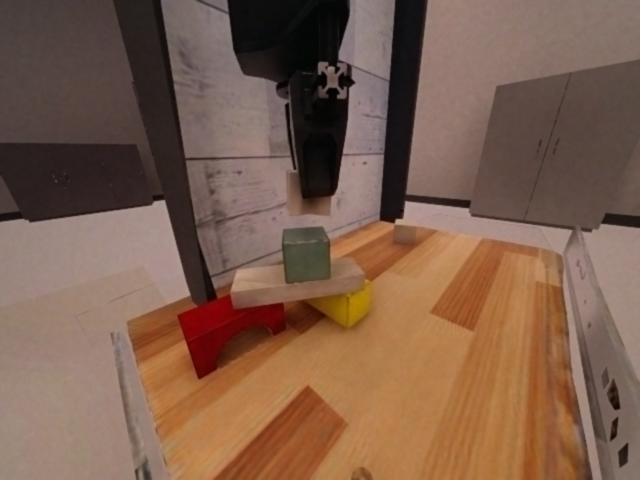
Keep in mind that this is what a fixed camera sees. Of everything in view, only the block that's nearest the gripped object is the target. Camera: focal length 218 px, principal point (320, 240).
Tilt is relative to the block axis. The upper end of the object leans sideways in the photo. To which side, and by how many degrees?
Right, 4°
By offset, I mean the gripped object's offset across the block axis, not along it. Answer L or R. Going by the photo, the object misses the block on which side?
R
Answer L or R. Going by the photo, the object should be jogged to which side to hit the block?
L
